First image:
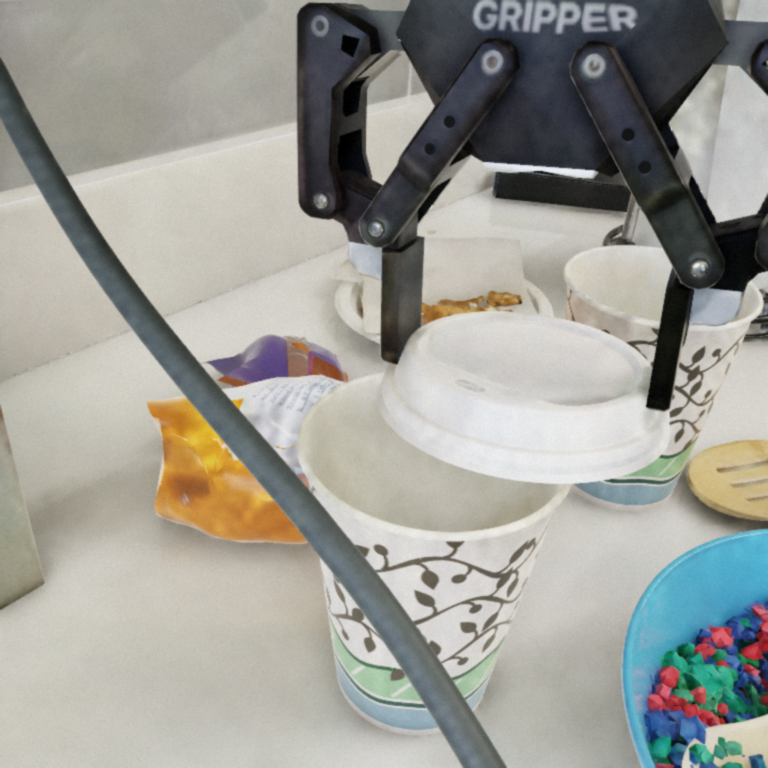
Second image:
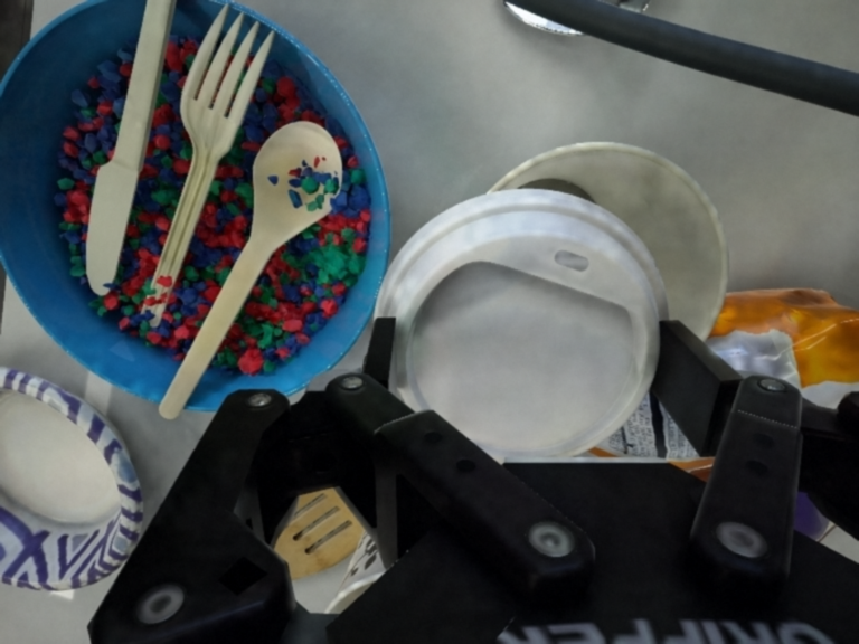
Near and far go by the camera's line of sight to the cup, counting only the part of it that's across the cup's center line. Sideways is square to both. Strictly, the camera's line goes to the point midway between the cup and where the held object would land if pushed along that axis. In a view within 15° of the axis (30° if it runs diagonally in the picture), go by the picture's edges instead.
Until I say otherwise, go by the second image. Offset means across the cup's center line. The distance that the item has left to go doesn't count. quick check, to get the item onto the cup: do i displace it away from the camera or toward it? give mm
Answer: toward the camera, 1 mm
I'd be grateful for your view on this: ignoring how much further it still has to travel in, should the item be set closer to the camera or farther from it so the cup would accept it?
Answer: closer
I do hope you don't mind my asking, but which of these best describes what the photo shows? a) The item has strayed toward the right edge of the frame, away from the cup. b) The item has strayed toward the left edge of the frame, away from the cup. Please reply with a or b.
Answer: b
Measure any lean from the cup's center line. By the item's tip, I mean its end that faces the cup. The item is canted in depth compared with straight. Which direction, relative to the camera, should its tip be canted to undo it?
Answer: Away from the camera
